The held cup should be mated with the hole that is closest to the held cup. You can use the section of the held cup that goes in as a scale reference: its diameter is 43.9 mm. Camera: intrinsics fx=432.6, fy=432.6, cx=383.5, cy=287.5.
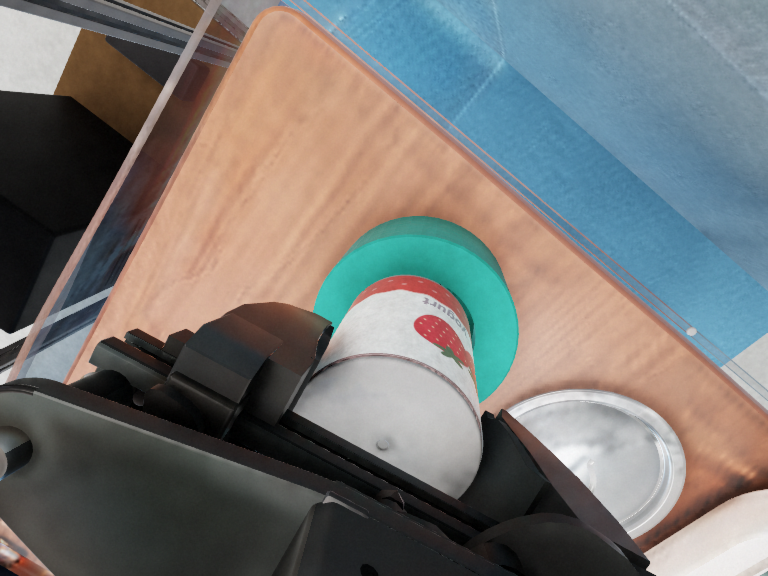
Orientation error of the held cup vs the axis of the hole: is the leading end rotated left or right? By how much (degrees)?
0°

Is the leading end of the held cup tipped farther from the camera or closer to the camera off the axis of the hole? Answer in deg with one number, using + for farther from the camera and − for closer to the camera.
+1

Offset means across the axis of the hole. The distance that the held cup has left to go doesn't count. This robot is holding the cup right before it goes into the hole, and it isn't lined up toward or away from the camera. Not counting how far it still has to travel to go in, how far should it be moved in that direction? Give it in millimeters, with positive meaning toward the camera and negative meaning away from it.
-4.8 mm

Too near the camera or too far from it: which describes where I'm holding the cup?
Too near the camera.
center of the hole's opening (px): x=412, y=336
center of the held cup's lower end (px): x=407, y=332
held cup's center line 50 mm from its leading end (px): x=388, y=417
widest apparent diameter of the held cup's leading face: 122 px
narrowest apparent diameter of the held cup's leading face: 110 px
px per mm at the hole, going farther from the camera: 2.4
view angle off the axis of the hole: 27°
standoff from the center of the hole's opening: 7.4 mm
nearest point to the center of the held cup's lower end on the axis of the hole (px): x=410, y=345
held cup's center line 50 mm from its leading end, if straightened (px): x=389, y=420
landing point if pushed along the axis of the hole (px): x=408, y=323
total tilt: 1°
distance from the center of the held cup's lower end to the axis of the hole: 5.2 mm
